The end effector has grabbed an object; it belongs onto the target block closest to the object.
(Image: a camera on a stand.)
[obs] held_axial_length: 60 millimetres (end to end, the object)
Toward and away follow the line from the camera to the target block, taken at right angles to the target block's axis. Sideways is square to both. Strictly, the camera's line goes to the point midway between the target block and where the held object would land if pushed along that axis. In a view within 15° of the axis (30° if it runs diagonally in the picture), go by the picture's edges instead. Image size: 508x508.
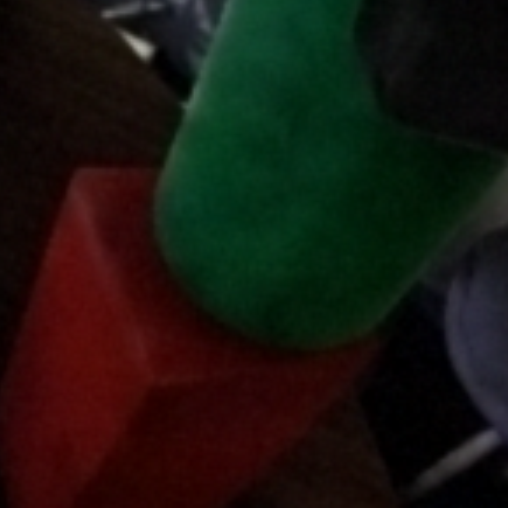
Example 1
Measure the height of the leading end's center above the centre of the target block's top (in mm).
3.9
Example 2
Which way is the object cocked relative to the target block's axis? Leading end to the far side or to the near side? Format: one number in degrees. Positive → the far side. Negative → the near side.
6.8
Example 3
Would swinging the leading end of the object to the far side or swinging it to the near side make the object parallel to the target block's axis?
near side
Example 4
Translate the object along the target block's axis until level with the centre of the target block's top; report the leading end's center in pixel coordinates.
(263, 259)
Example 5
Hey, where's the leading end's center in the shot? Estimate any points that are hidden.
(278, 236)
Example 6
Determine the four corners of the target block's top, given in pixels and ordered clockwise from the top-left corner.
(72, 165), (280, 164), (386, 348), (152, 387)
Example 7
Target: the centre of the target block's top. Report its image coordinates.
(229, 257)
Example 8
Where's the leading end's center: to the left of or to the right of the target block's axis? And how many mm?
3.3 mm right
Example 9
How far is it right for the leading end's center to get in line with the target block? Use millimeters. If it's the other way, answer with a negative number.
-3.3
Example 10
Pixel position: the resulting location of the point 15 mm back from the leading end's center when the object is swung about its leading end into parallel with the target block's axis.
(341, 132)
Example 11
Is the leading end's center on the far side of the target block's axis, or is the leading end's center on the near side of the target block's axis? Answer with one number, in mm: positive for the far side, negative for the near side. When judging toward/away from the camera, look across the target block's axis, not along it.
2.7
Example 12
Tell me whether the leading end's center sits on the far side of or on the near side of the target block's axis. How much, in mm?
2.7 mm to the far side
